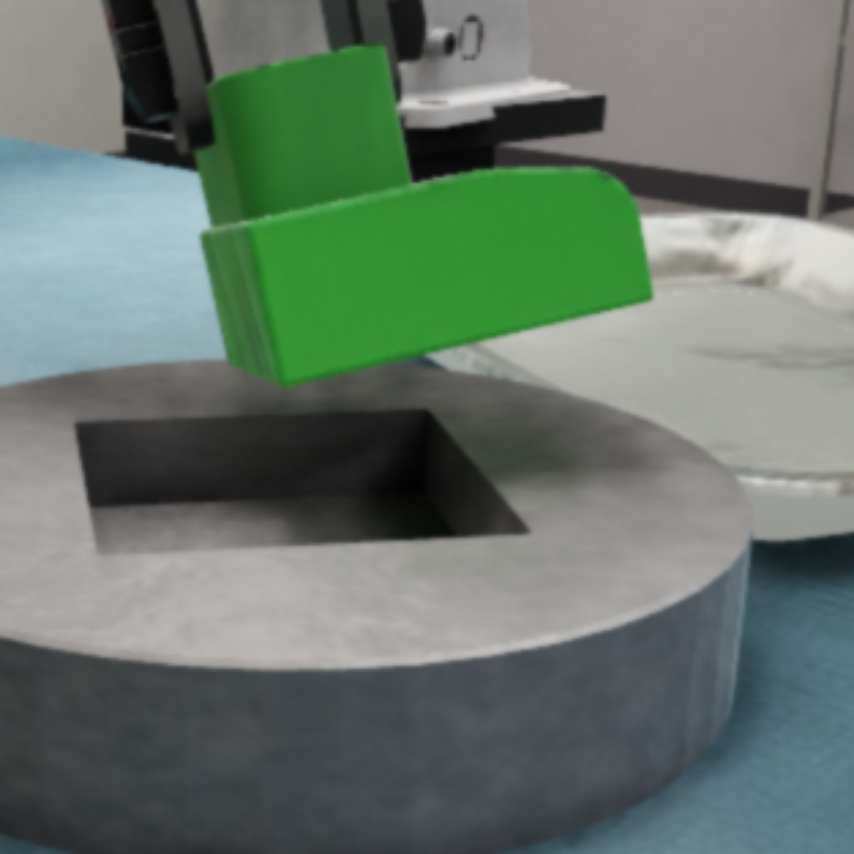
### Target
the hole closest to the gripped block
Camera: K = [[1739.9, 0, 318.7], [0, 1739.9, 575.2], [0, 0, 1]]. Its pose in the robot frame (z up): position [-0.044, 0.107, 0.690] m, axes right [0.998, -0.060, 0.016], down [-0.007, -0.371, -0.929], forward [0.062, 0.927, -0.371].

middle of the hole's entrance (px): (283,473)
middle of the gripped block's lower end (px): (423,336)
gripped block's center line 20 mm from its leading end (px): (401,224)
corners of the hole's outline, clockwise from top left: (73,421), (427,408), (533,534), (97,555)
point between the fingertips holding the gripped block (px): (278,85)
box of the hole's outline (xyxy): [73, 408, 533, 555]
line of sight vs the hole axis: 72 deg
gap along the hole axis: 18.2 mm
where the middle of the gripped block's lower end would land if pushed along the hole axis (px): (420,434)
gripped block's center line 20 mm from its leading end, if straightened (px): (428,223)
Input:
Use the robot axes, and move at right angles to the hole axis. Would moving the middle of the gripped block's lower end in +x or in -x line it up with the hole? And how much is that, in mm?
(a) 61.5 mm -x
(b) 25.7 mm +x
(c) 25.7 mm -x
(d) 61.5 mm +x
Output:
c
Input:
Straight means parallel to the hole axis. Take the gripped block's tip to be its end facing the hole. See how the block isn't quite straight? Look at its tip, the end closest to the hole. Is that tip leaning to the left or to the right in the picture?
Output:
Right
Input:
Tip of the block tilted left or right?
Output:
Right
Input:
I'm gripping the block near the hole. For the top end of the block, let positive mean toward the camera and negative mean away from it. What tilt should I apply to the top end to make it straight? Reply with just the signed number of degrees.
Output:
9
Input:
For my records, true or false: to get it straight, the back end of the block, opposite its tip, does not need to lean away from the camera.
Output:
True
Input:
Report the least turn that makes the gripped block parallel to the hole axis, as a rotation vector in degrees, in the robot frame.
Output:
[10, 13, 0]
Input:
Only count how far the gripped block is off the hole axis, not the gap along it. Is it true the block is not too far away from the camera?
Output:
No
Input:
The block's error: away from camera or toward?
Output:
Away from the camera.
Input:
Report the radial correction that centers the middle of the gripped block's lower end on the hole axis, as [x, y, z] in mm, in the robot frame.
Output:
[-25.7, -22.0, 0.0]
